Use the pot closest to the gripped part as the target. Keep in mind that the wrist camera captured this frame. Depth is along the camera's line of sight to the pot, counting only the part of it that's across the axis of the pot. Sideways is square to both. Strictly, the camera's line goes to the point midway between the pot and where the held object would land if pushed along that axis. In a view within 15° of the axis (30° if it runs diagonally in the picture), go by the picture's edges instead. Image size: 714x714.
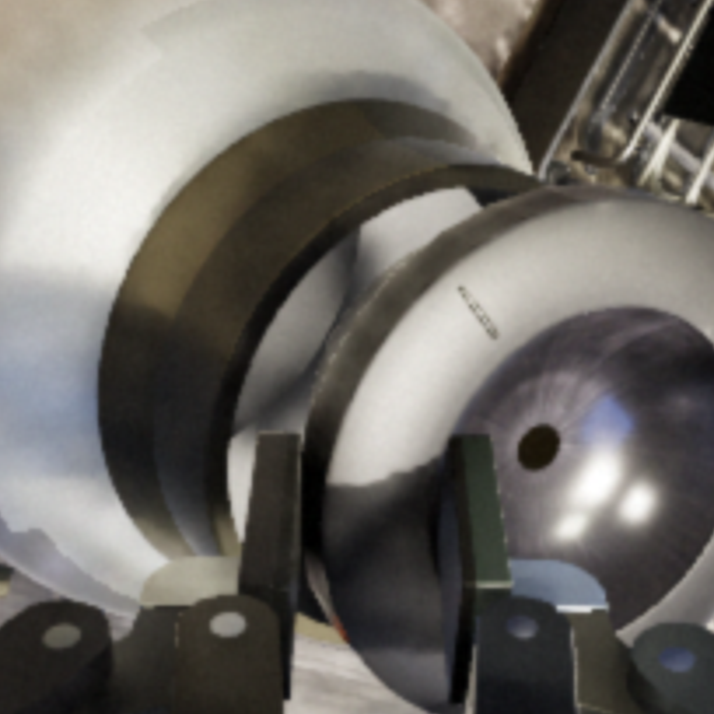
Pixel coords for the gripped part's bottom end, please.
[466, 398]

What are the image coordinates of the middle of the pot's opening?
[440, 420]

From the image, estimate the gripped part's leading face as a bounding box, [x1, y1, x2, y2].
[307, 228, 609, 553]

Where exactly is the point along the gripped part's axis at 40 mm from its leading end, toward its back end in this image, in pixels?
[587, 481]

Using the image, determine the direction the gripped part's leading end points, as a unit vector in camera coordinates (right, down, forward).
[-0.44, -0.33, 0.84]

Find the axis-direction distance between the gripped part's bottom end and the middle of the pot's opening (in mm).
7.7 mm

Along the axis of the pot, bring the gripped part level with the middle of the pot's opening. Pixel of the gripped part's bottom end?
[442, 384]

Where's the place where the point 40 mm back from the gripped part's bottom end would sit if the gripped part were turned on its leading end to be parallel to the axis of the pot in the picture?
[616, 484]

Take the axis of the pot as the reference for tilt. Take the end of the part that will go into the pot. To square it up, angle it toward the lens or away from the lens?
Toward the lens

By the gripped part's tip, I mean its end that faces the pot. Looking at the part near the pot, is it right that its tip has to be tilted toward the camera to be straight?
Yes

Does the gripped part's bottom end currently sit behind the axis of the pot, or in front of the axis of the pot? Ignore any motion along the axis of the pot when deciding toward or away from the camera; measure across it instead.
In front

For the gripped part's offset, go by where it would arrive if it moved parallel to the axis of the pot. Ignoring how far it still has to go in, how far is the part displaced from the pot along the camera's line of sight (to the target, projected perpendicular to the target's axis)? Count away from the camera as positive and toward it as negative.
-4.5 mm

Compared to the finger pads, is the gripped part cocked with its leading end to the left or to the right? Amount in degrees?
Left, 25°

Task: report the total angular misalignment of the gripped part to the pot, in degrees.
9°
